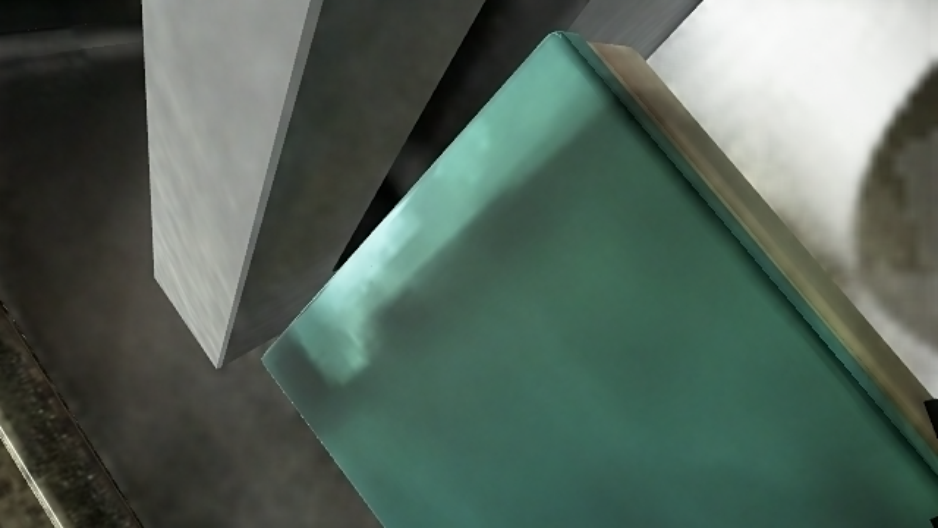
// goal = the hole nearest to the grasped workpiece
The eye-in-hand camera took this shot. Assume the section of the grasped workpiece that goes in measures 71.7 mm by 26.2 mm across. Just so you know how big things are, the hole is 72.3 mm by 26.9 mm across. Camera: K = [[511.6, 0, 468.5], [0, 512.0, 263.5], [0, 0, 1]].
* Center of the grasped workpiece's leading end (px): (413, 219)
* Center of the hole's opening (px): (440, 155)
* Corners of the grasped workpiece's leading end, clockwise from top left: (547, 19), (622, 32), (357, 303), (255, 360)
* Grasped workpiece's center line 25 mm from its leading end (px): (517, 352)
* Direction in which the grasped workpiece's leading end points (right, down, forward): [-0.62, -0.78, 0.07]
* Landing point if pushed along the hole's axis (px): (374, 167)
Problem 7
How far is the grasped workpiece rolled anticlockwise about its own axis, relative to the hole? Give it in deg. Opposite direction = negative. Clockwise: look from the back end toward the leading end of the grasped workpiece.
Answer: -14
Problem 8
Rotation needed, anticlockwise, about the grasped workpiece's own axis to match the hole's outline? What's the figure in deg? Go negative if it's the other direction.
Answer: 14
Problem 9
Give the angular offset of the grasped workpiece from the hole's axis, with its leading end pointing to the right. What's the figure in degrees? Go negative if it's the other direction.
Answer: -1
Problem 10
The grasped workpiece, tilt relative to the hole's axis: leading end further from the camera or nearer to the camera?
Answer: Nearer
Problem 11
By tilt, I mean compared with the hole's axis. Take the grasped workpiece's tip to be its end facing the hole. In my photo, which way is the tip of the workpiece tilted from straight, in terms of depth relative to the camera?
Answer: Toward the camera
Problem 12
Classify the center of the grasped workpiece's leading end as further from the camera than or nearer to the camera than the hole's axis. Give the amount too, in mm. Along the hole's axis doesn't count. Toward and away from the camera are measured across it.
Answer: 15 mm nearer
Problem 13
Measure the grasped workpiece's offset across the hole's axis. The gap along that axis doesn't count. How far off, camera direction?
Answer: 15 mm too close to the camera.
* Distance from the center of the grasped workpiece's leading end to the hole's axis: 18 mm
